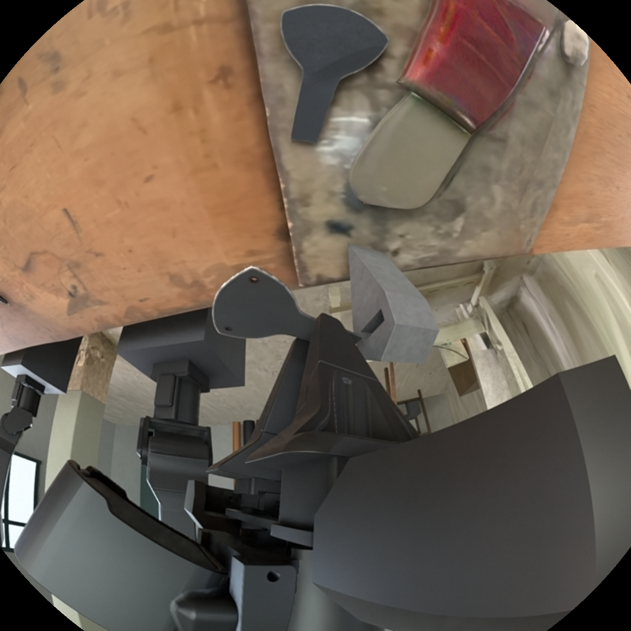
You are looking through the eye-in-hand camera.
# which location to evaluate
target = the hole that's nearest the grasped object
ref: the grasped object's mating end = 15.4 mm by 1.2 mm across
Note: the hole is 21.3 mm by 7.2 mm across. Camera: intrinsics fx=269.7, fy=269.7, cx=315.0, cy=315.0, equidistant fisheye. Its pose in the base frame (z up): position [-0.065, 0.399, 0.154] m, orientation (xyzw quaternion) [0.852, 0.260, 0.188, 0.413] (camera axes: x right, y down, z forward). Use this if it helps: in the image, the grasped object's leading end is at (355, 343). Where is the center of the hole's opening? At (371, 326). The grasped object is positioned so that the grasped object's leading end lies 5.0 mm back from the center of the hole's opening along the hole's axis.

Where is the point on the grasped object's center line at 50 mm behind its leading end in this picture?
(264, 315)
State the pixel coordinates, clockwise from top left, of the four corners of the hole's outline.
(381, 308), (384, 320), (362, 343), (360, 331)
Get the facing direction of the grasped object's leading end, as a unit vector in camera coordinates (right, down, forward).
[0.87, 0.30, 0.40]
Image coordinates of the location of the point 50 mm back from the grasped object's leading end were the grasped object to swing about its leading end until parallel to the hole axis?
(259, 332)
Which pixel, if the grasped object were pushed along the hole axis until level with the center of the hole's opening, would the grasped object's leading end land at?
(363, 344)
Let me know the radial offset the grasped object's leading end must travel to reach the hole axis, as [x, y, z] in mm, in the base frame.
[-2.8, 10.3, -4.5]
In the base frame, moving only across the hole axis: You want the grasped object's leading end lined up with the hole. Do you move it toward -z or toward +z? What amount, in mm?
-z, 4 mm
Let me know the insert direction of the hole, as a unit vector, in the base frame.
[0.96, 0.27, 0.00]
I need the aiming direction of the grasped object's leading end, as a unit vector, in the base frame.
[0.99, 0.12, 0.10]
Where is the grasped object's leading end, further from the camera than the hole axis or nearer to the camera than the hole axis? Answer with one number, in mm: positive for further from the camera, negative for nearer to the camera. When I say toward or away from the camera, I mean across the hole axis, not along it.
6
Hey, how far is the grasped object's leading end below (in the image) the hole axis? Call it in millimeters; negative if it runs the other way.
10
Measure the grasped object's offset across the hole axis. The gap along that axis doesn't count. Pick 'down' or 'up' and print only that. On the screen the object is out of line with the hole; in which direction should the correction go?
up
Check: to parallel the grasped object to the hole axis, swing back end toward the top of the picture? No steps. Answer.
No
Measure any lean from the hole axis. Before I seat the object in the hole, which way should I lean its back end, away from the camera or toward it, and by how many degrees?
Away from the camera, by 4 degrees.
